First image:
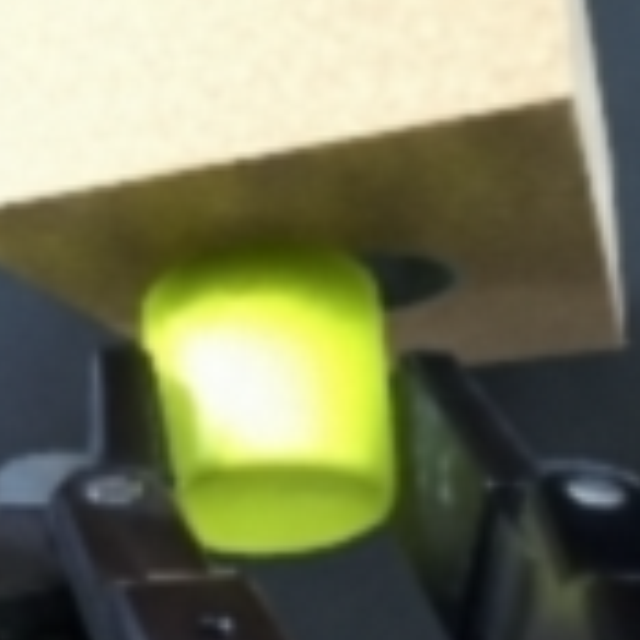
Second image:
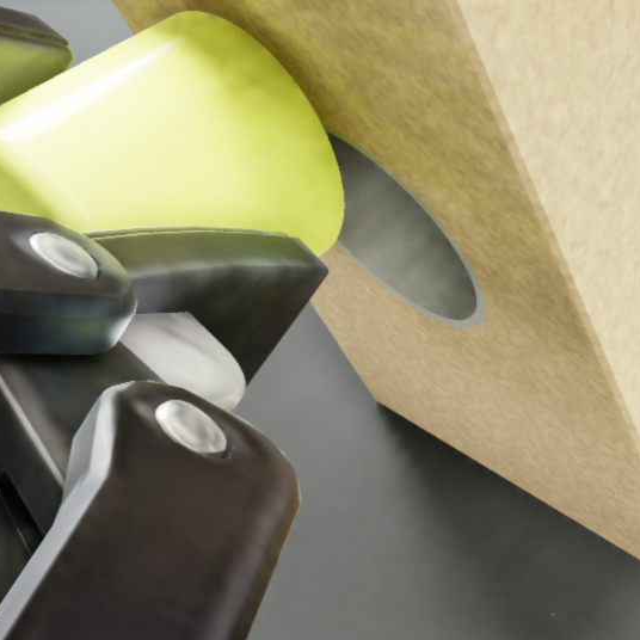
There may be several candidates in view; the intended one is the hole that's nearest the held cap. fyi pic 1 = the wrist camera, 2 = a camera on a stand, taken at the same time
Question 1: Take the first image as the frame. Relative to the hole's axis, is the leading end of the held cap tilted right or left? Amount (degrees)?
1° left
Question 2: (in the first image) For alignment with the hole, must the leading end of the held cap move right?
yes
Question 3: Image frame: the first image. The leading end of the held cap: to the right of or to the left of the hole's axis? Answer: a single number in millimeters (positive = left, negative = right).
10.7
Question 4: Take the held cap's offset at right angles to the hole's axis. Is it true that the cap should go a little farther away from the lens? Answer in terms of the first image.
Yes
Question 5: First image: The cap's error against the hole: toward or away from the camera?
Toward
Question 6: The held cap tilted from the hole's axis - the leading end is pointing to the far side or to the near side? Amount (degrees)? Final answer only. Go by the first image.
17° to the far side
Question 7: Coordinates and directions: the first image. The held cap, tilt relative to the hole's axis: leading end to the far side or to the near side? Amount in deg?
17° to the far side
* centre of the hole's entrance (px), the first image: (338, 288)
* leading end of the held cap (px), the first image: (259, 307)
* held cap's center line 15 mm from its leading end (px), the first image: (266, 407)
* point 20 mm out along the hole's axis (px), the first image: (346, 427)
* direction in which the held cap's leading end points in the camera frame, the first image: [0.01, -0.91, 0.41]
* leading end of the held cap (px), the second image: (246, 139)
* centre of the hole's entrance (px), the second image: (377, 225)
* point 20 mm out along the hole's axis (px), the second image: (262, 340)
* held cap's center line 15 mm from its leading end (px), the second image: (142, 202)
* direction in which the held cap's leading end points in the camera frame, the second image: [0.61, -0.55, 0.57]
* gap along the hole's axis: 5.8 mm
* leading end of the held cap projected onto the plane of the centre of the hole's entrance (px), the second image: (282, 106)
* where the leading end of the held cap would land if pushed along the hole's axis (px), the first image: (257, 264)
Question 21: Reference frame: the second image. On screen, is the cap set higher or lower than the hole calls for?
higher
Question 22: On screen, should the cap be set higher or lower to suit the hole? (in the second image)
lower
